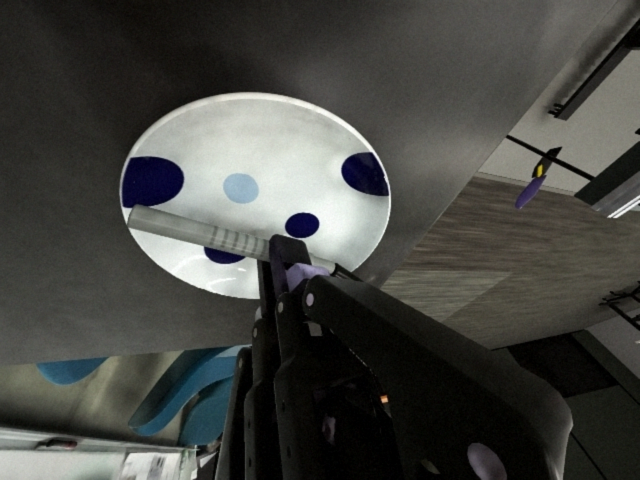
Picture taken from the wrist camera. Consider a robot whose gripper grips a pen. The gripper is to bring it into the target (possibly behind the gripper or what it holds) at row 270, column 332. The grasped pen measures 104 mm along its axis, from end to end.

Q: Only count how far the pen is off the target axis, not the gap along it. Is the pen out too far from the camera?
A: No
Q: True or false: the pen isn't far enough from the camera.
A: True
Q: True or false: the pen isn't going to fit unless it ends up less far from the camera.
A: False
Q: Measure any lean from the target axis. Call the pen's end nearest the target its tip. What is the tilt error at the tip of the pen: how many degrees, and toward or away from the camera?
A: 5° away from the camera
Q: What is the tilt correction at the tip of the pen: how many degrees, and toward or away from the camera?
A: 5° toward the camera
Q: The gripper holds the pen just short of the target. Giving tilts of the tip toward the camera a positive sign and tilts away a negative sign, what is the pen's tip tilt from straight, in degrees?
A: -5°
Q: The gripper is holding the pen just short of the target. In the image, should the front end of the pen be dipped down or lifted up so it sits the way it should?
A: down
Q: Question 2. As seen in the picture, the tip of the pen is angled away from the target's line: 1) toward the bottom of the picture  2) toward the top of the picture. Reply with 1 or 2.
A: 2
